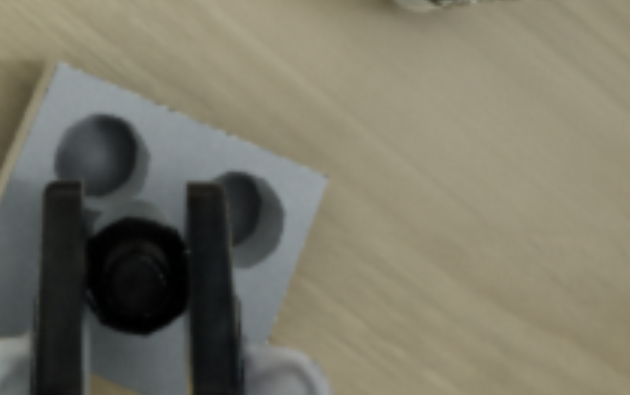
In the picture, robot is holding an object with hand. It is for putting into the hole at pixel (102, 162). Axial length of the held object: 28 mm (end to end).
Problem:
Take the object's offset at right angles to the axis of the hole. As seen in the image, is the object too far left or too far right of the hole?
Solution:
Too far right

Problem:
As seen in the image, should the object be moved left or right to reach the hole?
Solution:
Left

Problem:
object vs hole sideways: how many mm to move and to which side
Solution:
4.4 mm, left

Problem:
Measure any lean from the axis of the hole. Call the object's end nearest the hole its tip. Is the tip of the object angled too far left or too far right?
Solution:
Too far right

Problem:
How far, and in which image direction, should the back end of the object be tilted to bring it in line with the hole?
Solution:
7° to the right

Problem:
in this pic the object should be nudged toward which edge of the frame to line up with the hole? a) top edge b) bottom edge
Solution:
a
